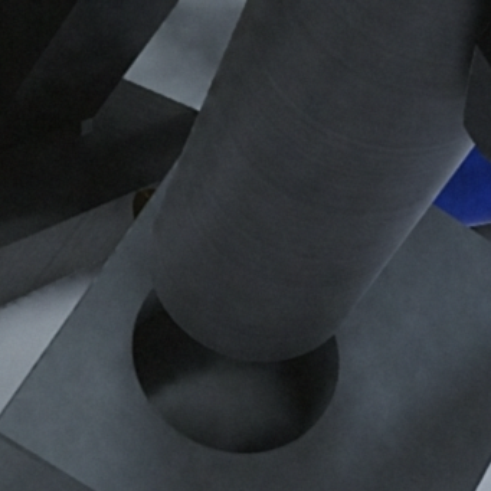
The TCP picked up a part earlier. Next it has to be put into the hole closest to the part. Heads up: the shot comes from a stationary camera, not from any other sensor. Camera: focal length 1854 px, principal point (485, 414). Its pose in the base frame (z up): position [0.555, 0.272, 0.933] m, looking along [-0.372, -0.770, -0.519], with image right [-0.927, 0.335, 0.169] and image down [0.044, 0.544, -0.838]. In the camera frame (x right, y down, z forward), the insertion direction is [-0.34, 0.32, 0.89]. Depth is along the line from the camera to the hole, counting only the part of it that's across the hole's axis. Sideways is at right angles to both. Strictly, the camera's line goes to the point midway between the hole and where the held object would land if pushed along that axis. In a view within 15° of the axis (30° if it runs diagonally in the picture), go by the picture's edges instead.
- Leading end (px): (252, 265)
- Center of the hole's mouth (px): (237, 353)
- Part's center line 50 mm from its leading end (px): (355, 86)
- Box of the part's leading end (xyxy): [145, 168, 354, 365]
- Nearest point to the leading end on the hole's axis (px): (261, 316)
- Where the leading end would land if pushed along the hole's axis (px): (229, 304)
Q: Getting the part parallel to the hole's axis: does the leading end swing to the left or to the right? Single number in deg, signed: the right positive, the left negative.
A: -0.3
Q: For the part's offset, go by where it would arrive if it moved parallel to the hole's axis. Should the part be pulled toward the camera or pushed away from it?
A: pulled
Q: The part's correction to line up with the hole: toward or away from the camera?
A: Toward
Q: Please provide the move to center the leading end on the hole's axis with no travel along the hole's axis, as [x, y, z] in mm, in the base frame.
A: [-0.3, 5.6, -4.4]
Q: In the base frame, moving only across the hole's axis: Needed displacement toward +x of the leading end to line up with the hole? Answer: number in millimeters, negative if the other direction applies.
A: 0
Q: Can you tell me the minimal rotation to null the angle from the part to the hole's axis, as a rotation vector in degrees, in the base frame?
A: [0, 0, 0]
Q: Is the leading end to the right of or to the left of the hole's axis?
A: Left
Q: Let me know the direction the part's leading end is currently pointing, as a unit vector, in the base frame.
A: [-0.01, -0.63, -0.78]
